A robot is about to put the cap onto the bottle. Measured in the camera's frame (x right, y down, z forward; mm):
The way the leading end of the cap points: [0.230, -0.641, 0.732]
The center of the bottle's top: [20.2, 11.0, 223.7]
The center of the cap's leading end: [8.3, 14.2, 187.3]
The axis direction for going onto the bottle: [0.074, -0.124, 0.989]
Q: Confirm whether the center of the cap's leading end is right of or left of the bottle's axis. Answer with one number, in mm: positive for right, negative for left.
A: -9.1
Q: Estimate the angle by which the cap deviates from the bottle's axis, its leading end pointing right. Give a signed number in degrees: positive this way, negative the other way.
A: 10
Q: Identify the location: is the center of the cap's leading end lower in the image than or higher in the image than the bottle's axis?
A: higher
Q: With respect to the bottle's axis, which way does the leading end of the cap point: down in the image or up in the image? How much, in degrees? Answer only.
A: up, 33°
